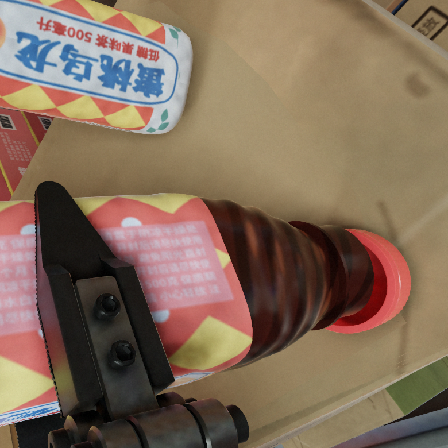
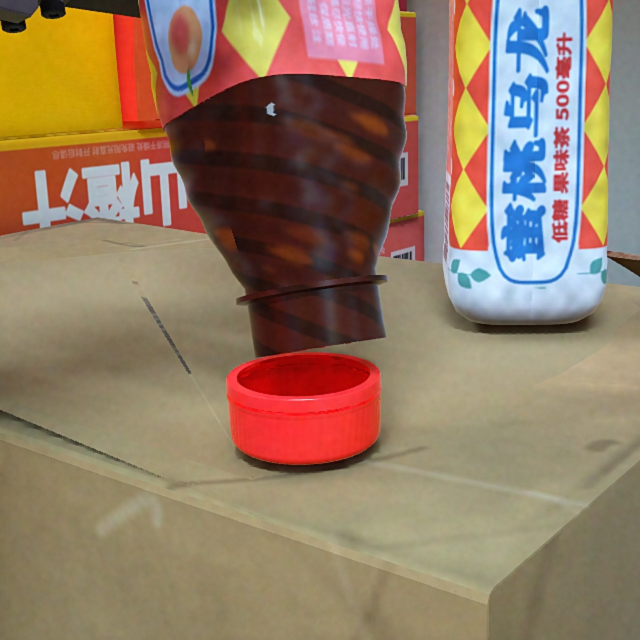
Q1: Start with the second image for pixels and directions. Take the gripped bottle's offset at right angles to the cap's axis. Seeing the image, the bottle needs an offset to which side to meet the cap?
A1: The left
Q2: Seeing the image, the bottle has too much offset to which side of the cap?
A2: The right
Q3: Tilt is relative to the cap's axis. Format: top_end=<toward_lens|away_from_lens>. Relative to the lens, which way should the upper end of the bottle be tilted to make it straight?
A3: top_end=toward_lens
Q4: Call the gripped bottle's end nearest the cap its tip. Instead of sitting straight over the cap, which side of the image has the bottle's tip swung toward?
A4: Right
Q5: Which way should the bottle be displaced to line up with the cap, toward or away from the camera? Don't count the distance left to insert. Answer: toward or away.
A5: away
